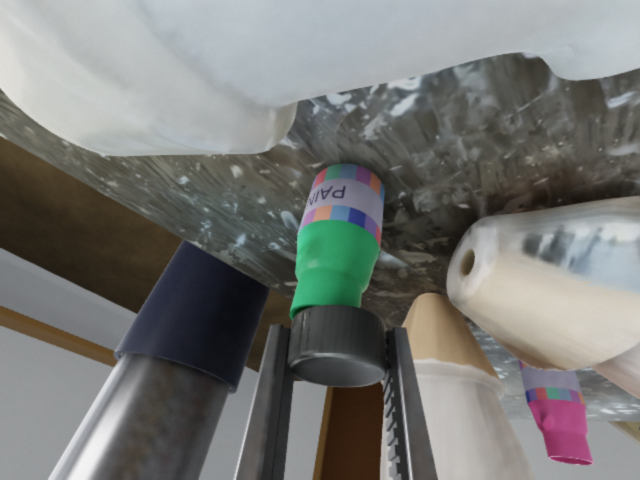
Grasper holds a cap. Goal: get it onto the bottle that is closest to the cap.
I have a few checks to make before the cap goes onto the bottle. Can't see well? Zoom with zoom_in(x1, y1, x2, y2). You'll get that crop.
zoom_in(260, 250, 420, 410)
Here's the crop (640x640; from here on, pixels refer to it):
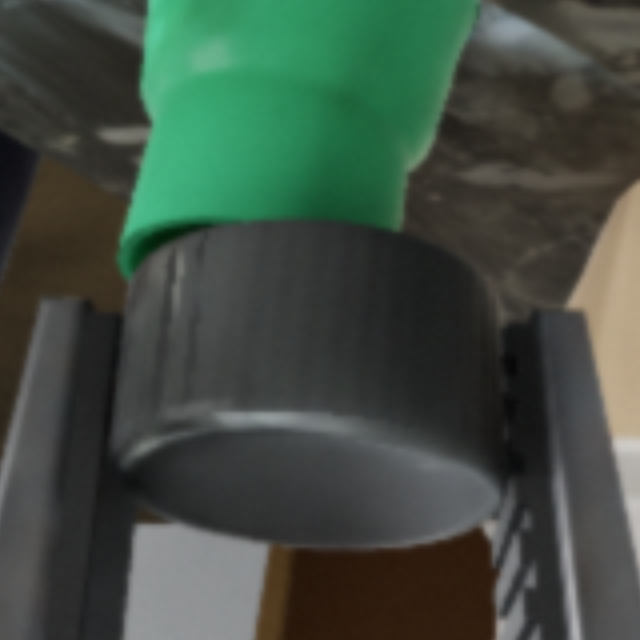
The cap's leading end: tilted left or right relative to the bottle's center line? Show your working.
Leading end at (312, 306)
10 mm back along its center line: (308, 410)
If it were straight, that would be at (296, 409)
The difference has a component of 12.2 px right
At about 11.06 px/mm, that's 12.2 / 11.06 = 1.1 mm
Its tail end leans asin(1.1 / 10) = 6° that way, so its leading end points left
Final answer: left
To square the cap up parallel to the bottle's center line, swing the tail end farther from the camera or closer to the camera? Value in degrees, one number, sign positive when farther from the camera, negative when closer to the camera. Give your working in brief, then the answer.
Leading end at (312, 306)
10 mm back along its center line: (308, 410)
If it were straight, that would be at (296, 409)
The difference has a component of 0.8 px closer to the camera
At about 3.82 px/mm, that's 0.8 / 3.82 = 0.2 mm
Its tail end leans asin(0.2 / 10) = 1° that way, so its leading end points farther from the camera
Final answer: 1
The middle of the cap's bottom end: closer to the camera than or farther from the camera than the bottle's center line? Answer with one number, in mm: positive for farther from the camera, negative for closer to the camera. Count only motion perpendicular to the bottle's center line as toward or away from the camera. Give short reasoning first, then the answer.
Leading end at (312, 306), bottle at (253, 286)
Gap along the axis ≈ 2.8 mm
Pushed straight on, it lands at (316, 279)
Its miss has a component of 18.7 px closer to the camera
Scale that way ≈ 4.28 px/mm
Offset = 18.7 / 4.28 = 4.4 mm
Final answer: -4.4
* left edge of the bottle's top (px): (116, 259)
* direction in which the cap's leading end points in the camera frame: [0.07, -0.76, 0.64]
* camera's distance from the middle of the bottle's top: 12.8 cm
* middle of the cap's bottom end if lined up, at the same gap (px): (248, 312)
